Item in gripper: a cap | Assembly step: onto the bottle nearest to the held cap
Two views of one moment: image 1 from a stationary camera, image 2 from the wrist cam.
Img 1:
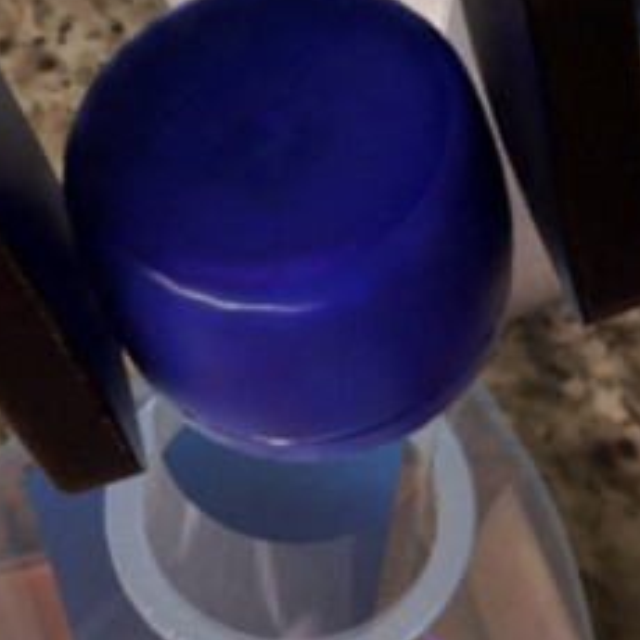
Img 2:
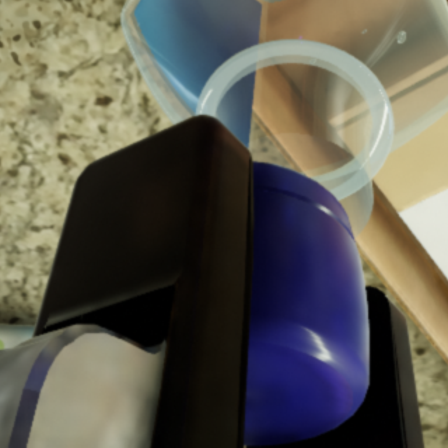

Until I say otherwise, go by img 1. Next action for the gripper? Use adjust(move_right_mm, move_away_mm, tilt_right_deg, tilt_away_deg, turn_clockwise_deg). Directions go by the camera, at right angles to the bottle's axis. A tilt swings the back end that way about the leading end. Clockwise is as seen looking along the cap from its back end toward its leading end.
adjust(-1.5, -7.2, 12, 0, 0)
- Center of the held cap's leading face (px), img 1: x=323, y=293
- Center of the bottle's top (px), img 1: x=297, y=412
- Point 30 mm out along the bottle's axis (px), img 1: x=307, y=207
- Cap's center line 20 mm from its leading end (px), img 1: x=270, y=146
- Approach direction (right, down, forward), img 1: [-0.10, 0.46, 0.88]
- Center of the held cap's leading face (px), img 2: x=238, y=231
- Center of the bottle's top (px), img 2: x=292, y=199
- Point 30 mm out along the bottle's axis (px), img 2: x=293, y=386
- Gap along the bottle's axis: 0.0068 m
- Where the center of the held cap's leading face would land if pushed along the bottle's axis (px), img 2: x=241, y=199
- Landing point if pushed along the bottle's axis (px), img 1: x=320, y=335
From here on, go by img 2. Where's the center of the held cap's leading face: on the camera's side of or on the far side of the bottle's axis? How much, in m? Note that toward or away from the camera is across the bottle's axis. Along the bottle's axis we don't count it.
Far side, 0.0006 m
